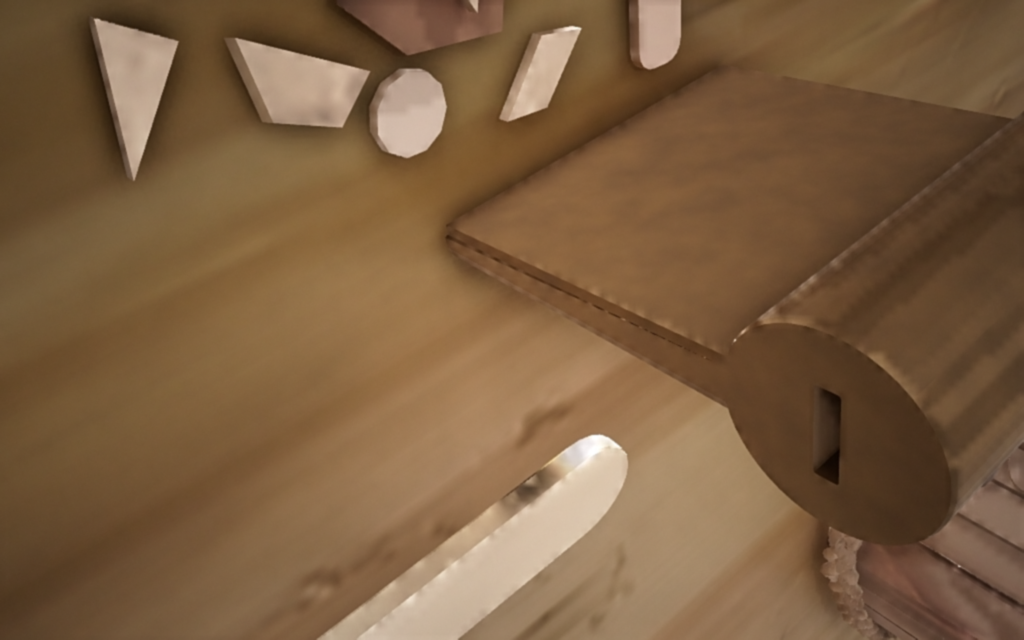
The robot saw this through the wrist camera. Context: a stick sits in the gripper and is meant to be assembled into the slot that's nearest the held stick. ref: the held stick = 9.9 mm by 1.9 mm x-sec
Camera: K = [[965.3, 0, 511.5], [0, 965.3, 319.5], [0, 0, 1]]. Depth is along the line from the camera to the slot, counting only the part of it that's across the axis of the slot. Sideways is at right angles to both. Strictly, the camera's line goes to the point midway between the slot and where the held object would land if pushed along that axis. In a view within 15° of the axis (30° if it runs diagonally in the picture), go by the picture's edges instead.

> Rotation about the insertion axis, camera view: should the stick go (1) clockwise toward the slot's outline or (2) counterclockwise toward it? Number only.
2
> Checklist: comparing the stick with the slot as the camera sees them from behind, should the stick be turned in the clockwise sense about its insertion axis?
No
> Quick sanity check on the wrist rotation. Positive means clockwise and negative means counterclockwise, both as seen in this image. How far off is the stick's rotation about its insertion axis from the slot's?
10°
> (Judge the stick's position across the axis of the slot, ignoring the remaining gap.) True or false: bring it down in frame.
True
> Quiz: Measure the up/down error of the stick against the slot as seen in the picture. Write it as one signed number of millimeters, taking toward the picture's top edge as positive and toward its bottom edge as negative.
+9.5 mm
